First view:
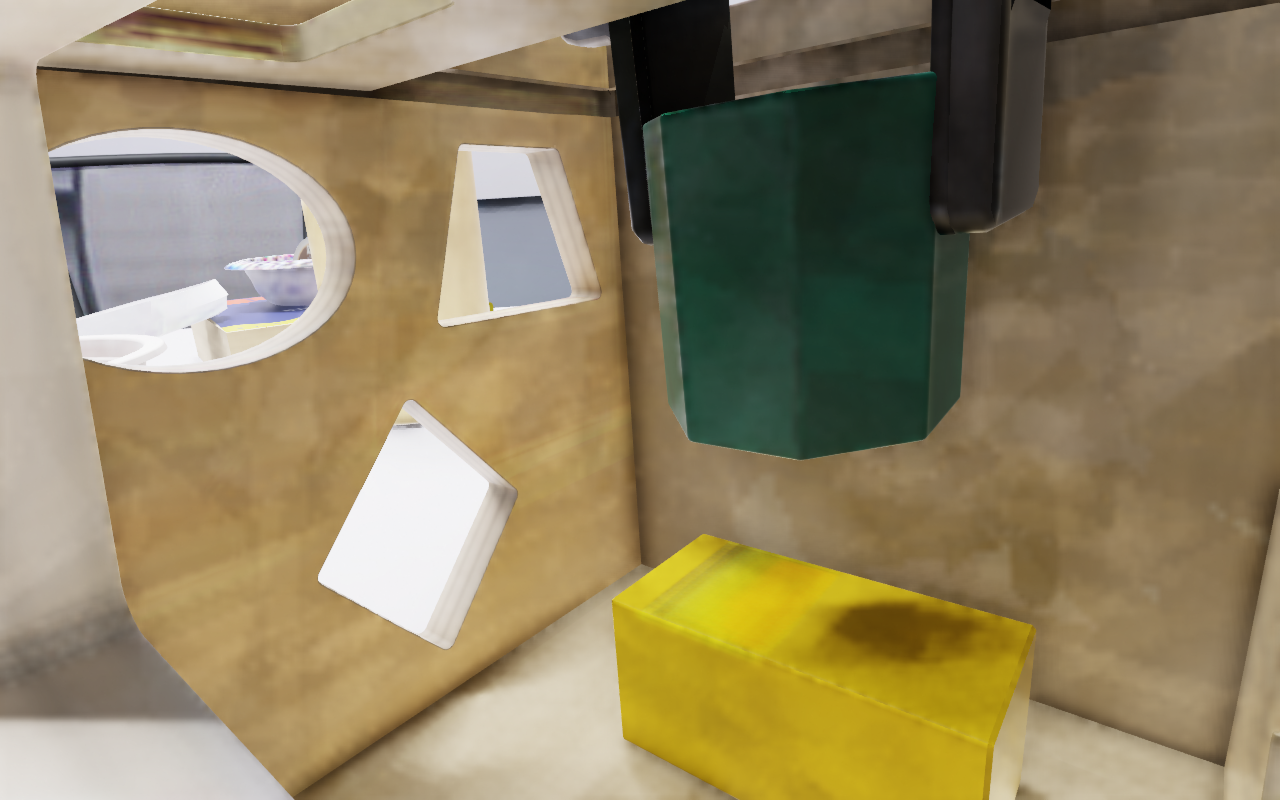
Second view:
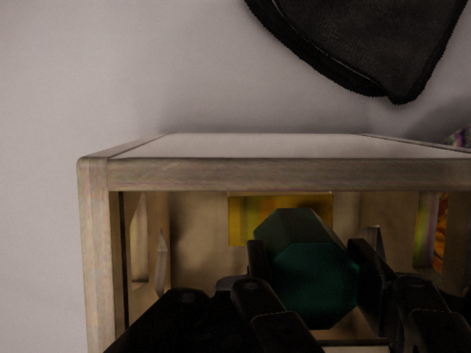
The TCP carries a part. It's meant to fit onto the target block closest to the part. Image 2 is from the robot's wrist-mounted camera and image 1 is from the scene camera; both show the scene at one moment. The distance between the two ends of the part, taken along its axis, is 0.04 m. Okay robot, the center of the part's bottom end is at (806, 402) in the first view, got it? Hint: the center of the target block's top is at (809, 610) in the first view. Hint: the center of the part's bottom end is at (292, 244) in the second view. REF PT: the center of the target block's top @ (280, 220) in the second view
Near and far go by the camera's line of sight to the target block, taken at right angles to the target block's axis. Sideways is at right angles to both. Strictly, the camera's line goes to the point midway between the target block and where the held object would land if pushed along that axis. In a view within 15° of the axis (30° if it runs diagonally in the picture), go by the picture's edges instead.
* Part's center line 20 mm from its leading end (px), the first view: (800, 261)
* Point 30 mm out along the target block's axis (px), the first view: (810, 429)
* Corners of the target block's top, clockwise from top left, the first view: (607, 598), (702, 530), (1039, 623), (993, 746)
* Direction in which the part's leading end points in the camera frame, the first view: [0.12, 0.94, 0.33]
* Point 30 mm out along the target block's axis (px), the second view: (289, 237)
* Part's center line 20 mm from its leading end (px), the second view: (299, 263)
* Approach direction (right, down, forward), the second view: [-0.03, -0.16, 0.99]
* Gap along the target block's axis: 34.7 mm
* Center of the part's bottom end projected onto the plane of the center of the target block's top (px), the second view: (281, 224)
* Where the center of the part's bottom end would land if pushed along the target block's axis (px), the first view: (805, 617)
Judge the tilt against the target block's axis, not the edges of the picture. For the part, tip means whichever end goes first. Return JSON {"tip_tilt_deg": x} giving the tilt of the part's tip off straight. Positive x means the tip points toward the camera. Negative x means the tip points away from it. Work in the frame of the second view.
{"tip_tilt_deg": 4}
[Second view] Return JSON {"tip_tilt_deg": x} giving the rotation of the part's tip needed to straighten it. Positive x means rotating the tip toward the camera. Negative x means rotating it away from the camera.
{"tip_tilt_deg": -4}
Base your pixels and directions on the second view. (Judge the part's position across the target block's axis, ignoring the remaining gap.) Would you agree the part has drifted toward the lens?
No
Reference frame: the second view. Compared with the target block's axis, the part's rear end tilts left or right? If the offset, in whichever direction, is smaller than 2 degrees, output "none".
Left
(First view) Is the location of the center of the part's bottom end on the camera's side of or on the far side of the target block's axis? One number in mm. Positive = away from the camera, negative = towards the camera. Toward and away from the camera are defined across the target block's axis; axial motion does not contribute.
-2.0
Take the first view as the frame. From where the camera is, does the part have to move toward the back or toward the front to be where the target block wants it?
back
